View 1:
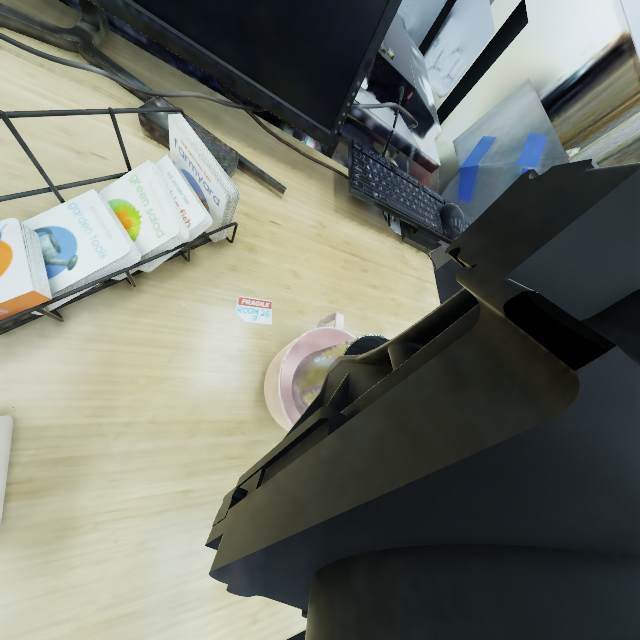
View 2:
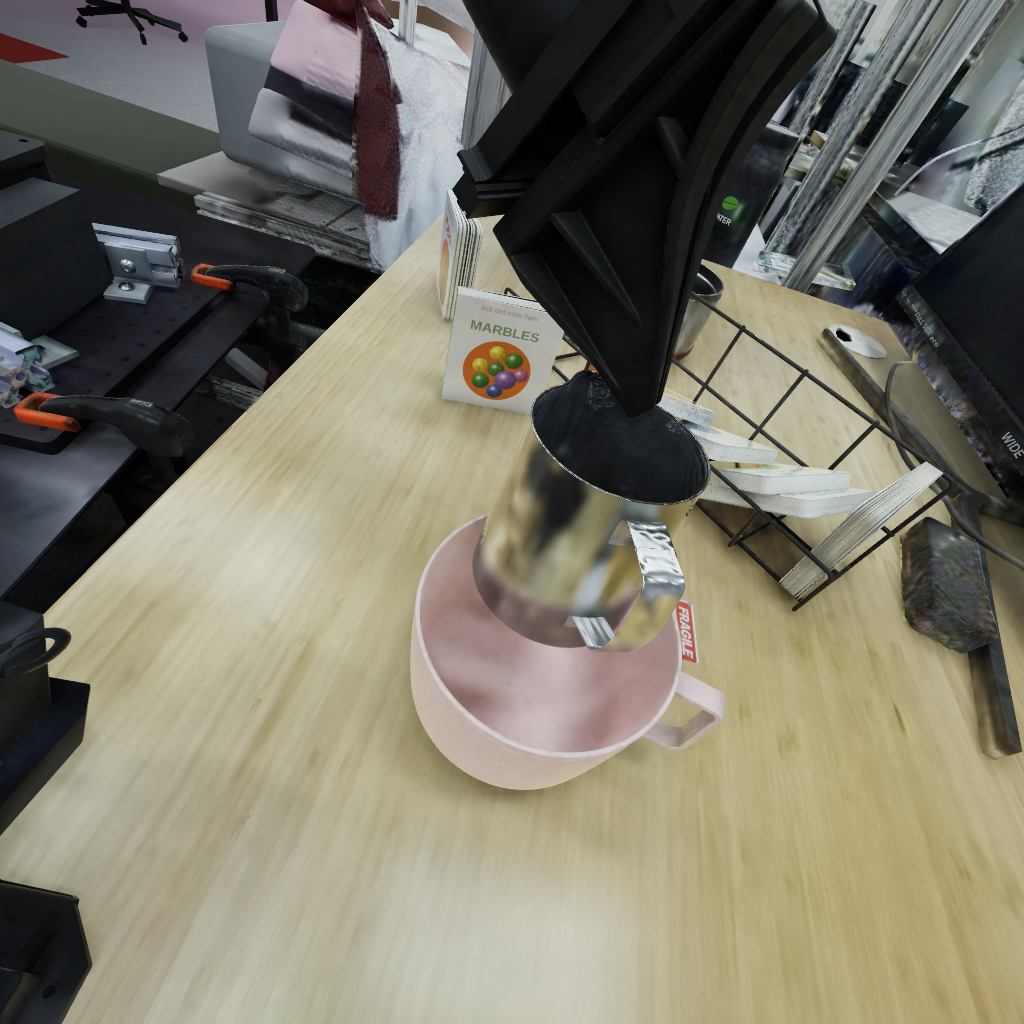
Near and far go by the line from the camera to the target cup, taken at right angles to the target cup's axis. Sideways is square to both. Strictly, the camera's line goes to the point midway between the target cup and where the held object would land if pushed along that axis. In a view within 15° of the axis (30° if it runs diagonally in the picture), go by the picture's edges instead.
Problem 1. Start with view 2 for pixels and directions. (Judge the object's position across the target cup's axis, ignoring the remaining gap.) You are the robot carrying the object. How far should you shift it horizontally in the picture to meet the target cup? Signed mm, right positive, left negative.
+8.5 mm
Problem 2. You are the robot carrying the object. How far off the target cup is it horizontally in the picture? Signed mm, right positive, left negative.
-8.5 mm
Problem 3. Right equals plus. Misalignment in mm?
-8.5 mm
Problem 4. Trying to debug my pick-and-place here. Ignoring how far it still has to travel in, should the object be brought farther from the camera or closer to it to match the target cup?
Closer
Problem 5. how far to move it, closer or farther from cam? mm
closer, 12.1 mm
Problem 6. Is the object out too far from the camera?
Yes
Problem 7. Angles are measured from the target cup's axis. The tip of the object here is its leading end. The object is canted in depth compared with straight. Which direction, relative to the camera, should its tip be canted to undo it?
Away from the camera
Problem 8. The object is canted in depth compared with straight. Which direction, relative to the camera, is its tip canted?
Toward the camera
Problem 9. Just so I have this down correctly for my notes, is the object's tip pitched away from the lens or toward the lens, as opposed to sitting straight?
Toward
